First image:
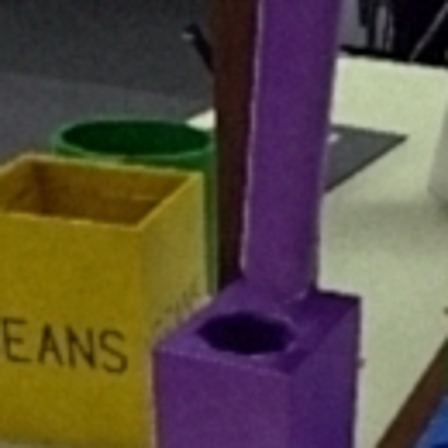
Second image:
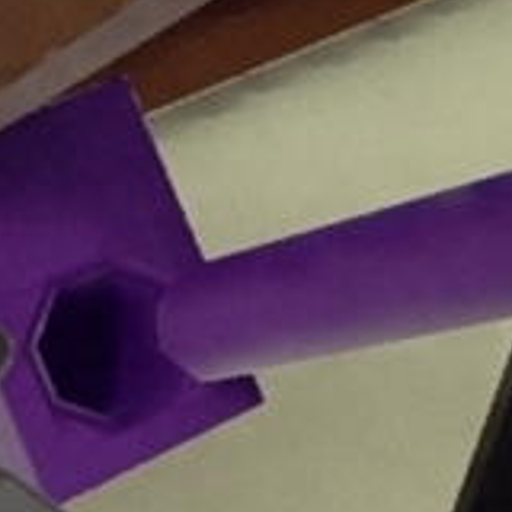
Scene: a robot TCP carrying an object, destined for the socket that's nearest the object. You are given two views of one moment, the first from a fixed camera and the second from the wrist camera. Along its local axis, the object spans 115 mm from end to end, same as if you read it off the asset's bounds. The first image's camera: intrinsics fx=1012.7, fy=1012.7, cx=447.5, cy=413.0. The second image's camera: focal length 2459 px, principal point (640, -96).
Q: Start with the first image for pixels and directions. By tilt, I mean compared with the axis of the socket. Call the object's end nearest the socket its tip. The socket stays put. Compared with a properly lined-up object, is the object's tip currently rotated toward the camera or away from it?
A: The tip is rotated 4° away from the camera.
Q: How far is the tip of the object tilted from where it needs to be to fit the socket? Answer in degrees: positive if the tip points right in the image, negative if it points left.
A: -4°
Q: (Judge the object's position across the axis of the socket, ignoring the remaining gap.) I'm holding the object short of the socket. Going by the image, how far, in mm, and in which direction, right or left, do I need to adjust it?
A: 4 mm, left
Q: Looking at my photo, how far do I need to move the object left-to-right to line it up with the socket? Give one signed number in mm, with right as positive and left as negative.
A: -4 mm
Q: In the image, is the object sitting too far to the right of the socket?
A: Yes
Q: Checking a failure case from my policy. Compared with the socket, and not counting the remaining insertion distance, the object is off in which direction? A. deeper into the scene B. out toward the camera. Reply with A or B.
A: B
